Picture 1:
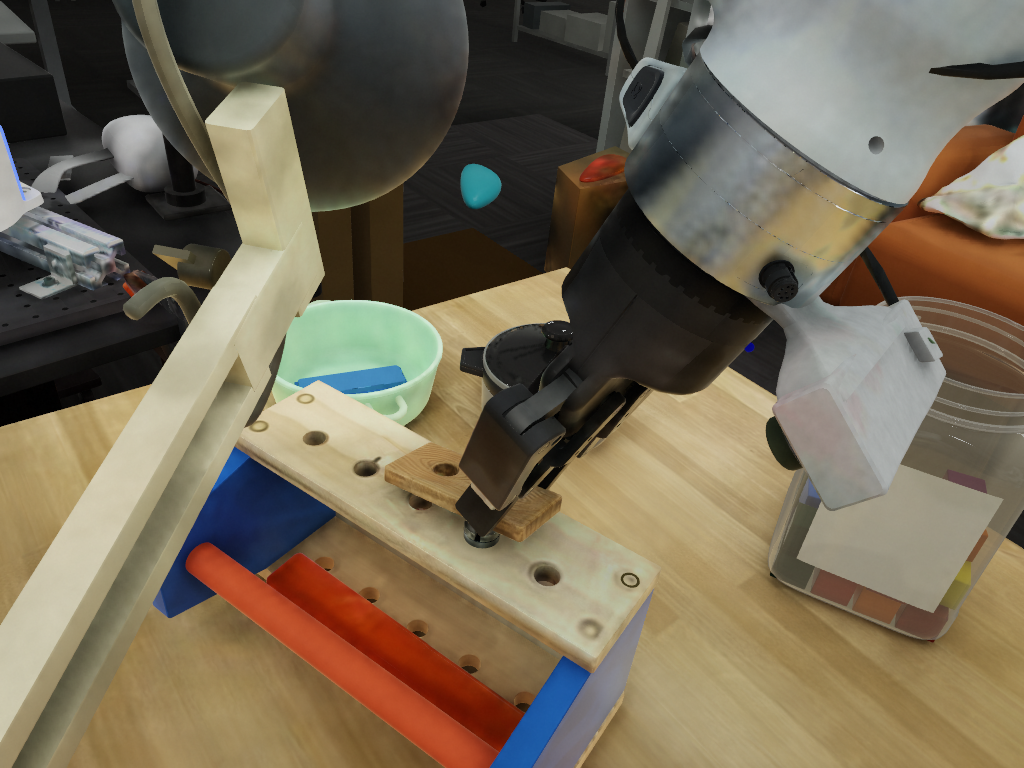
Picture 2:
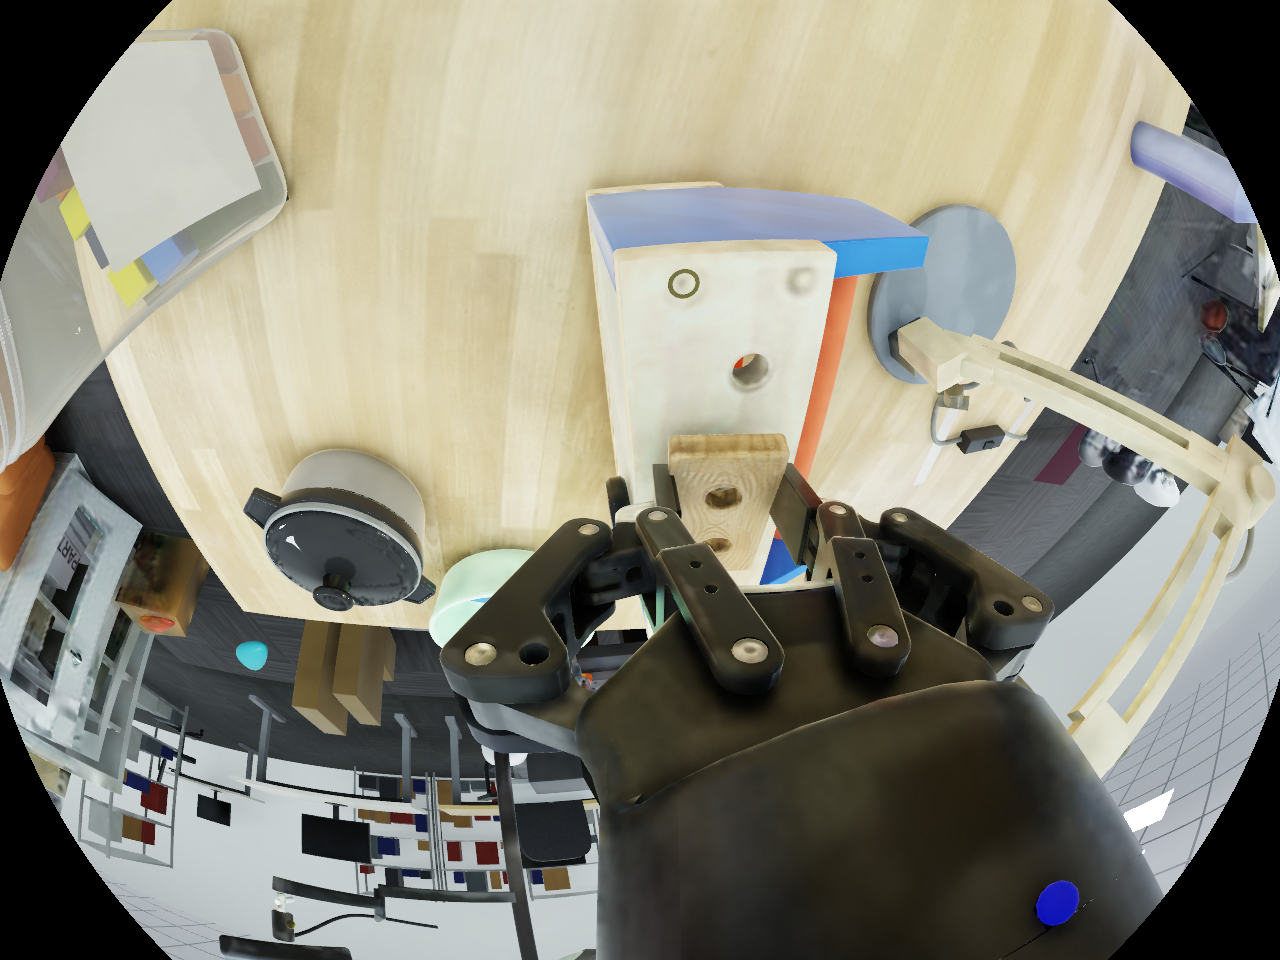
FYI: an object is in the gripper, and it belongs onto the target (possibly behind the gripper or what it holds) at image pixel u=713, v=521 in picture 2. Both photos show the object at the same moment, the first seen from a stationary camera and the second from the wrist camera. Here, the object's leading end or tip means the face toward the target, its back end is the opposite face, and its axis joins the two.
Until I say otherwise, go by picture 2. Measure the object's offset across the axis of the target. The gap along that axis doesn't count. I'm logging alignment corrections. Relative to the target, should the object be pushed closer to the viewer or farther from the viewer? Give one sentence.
It should be pushed farther from the viewer.
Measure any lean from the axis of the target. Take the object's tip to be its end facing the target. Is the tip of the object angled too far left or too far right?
Too far right
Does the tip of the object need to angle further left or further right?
Further left
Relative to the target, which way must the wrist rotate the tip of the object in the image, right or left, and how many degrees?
Left, 12 degrees
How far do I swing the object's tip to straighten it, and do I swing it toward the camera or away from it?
3°, away from the camera
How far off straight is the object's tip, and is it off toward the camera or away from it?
3°, toward the camera
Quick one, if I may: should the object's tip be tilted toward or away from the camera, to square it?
Away
